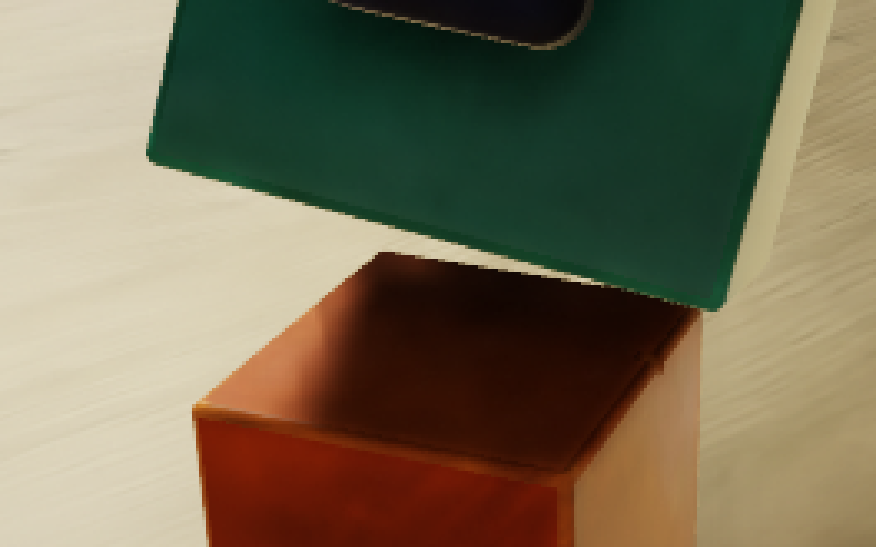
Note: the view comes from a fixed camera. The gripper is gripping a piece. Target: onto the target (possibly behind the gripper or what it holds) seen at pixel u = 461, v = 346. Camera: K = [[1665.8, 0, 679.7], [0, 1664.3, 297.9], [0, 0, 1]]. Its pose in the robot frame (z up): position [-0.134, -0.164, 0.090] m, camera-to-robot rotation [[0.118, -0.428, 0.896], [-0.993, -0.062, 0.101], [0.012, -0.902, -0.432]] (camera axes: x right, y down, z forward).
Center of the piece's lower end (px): (495, 224)
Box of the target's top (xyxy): [180, 245, 707, 478]
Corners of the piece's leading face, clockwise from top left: (138, 162), (334, 157), (766, 270), (722, 317)
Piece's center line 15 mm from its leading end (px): (531, 72)
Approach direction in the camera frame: [-0.01, 0.90, 0.43]
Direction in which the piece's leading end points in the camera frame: [-0.24, 0.96, 0.12]
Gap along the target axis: 13 mm
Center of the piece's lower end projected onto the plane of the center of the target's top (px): (500, 346)
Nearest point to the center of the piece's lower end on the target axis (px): (455, 223)

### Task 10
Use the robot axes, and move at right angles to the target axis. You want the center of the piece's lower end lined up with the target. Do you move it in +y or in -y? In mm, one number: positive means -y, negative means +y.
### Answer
-4

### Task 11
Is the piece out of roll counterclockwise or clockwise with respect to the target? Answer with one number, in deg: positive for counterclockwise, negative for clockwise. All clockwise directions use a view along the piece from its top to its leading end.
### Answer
9

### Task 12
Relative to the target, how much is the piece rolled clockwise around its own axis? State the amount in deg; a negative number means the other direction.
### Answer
-9

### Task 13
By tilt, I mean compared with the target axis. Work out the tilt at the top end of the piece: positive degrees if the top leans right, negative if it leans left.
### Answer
+16°

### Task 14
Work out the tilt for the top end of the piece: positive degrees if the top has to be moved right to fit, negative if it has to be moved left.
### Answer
-16°

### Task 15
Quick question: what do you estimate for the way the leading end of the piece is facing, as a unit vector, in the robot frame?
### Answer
[-0.33, 0.19, -0.92]

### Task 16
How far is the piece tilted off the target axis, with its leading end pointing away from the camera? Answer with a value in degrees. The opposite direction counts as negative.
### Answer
-17

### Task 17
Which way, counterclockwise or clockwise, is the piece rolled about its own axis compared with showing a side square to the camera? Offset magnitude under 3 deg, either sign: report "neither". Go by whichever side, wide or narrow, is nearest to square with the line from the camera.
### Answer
Clockwise

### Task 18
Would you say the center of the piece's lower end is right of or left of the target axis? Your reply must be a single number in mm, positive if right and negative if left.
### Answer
4

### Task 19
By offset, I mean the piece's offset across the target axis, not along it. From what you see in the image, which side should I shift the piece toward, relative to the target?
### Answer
The left

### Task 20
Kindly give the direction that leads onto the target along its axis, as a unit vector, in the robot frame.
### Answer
[0.00, 0.00, -1.00]
